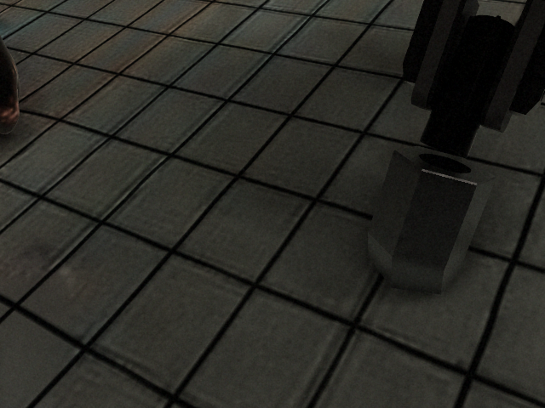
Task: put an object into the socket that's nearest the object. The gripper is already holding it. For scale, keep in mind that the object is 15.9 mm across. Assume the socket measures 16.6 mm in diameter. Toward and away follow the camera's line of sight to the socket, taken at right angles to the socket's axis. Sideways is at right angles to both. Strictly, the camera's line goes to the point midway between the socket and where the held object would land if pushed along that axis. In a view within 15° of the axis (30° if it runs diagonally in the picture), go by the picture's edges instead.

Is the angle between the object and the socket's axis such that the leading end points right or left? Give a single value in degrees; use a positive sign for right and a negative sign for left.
-2.7

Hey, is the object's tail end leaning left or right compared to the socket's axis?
Right

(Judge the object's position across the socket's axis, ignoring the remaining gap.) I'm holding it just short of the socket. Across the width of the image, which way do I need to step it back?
To the right.

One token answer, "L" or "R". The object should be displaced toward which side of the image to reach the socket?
R

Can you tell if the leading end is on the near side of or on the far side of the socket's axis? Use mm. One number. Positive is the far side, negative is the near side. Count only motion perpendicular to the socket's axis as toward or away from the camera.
3

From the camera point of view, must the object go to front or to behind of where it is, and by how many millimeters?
To front, 3 mm

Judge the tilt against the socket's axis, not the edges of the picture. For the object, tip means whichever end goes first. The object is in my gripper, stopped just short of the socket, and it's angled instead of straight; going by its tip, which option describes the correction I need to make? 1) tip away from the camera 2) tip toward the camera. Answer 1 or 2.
1

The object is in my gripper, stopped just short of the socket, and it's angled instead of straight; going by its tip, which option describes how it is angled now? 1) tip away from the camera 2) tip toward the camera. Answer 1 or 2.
2
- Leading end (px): (443, 149)
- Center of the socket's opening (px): (444, 163)
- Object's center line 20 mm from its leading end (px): (467, 89)
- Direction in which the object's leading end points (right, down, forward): [-0.35, 0.93, 0.10]
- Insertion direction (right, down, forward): [-0.21, 0.90, 0.38]
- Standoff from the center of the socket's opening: 4 mm
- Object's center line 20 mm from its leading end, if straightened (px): (464, 87)
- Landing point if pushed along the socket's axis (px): (439, 159)
